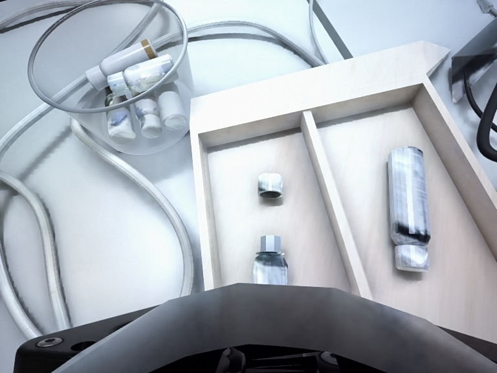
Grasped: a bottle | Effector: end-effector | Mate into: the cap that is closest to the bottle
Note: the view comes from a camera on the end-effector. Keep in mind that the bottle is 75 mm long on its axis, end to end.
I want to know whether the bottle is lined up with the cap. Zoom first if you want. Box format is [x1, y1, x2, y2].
[210, 140, 350, 280]
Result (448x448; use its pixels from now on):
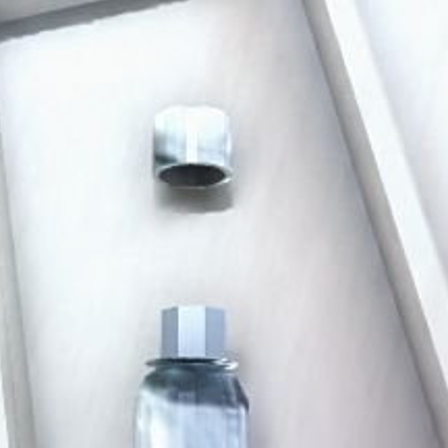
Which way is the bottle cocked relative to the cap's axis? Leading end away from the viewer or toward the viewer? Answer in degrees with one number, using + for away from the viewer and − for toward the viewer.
1.4
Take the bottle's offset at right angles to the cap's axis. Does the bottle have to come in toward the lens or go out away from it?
out
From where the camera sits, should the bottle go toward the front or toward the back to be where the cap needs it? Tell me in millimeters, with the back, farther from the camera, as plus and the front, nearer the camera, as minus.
+9.0 mm
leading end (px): (193, 312)
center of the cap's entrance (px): (192, 175)
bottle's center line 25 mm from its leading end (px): (194, 446)
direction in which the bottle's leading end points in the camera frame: [0.02, -0.92, 0.38]
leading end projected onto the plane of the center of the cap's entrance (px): (192, 161)
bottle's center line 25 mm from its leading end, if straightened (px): (194, 446)
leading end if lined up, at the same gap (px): (193, 321)
